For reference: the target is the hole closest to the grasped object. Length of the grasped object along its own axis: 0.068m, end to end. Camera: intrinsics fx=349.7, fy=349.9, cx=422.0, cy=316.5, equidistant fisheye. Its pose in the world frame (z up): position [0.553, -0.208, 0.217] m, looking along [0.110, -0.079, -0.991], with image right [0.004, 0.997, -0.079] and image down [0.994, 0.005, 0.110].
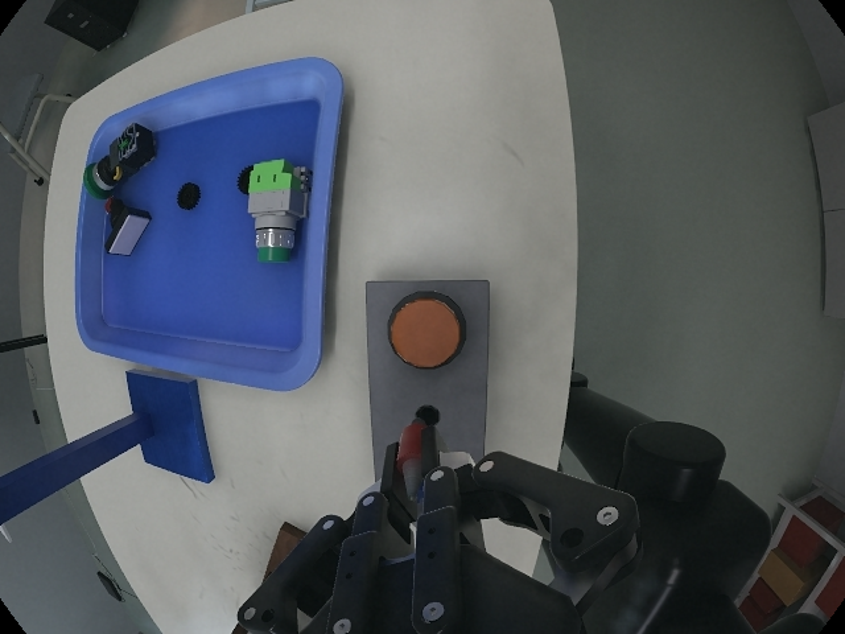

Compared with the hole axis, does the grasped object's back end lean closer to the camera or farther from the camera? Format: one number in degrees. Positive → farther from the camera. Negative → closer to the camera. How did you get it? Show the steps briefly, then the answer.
Leading end at (418, 421)
50 mm back along its center line: (414, 473)
If it were straight, that would be at (408, 467)
The difference has a component of 5.1 px farther from the camera
At about 1.95 px/mm, that's 5.1 / 1.95 = 2.6 mm
Its back end leans asin(2.6 / 50) = 3° that way, so its leading end points closer to the camera
Final answer: 3
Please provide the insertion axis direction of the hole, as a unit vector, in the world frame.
[0.00, 0.00, -1.00]
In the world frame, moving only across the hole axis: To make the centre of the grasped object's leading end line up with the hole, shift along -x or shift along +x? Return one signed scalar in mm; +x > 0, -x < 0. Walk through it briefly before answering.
Move right ≈ 4.6 mm, along [0.18, 0.98, 0.00]
Move farther from the camera ≈ 2.3 mm, along [0.98, -0.18, 0.00]
x: 4.6 × 0.18 + 2.3 × 0.98 = 3.1 mm
Final answer: 3.1
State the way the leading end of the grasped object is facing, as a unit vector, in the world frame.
[-0.06, -0.05, -1.00]
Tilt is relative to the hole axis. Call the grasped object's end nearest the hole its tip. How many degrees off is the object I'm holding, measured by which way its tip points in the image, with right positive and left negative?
-3°
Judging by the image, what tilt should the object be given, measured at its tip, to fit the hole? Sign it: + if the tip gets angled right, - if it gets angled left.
3°
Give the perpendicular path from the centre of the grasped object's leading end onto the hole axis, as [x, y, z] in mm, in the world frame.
[3.1, 4.1, 0.0]
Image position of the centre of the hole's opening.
(427, 416)
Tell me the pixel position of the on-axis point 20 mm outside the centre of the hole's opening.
(425, 430)
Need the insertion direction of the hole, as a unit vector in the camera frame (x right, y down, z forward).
[0.08, -0.11, 0.99]
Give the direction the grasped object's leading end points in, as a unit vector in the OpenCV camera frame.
[0.03, -0.17, 0.98]
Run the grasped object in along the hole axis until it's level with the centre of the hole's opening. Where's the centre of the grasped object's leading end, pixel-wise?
(420, 411)
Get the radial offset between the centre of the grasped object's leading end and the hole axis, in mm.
5.1 mm
